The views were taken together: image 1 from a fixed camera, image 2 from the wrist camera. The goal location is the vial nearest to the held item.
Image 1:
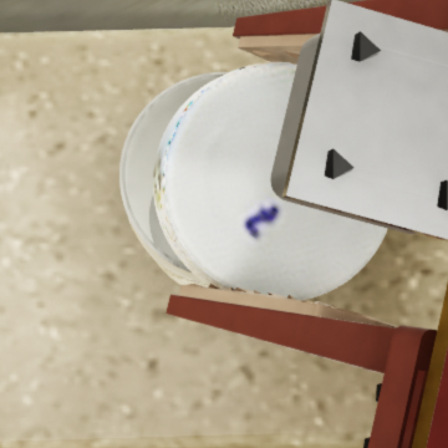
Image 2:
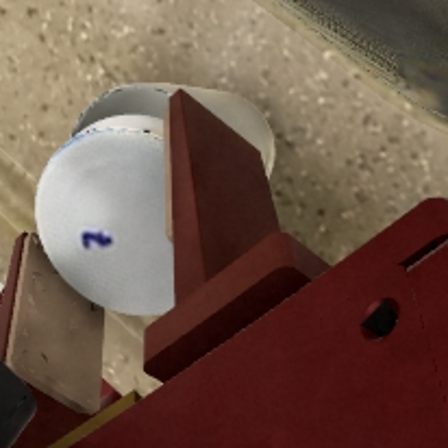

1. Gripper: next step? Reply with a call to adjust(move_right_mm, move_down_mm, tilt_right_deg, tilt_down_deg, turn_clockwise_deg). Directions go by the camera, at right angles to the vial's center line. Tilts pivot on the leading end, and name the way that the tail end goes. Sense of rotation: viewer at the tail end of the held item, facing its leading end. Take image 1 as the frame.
adjust(-8.0, -3.6, -12, -6, 0)

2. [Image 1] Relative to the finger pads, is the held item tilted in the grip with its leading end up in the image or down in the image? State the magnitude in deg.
Hard to tell from this view: somewhere between 15 degrees up and 28 degrees down. A closer look or another angle would help.

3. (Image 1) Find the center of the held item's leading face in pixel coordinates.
[268, 184]

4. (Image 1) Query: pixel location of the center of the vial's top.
[224, 173]

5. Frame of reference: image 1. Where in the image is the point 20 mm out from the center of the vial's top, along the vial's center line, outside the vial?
[224, 151]

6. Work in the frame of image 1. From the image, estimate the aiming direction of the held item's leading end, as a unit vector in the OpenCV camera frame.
[-0.20, 0.12, 0.97]

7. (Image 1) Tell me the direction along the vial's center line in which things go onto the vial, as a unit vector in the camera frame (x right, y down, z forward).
[0.01, 0.23, 0.97]

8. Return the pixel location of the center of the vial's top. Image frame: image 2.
[139, 169]

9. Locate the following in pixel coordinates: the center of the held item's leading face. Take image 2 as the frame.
[141, 209]

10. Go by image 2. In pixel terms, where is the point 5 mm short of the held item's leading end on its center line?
[134, 217]

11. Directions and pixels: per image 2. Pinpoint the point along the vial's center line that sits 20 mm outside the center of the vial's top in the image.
[96, 179]

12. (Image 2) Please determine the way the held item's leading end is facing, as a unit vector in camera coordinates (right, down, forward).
[0.30, -0.33, 0.89]

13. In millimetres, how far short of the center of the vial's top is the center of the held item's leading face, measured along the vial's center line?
7.5 mm

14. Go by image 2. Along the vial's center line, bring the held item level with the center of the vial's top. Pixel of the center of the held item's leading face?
[156, 204]

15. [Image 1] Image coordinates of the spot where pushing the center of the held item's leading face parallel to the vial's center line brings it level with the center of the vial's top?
[267, 192]
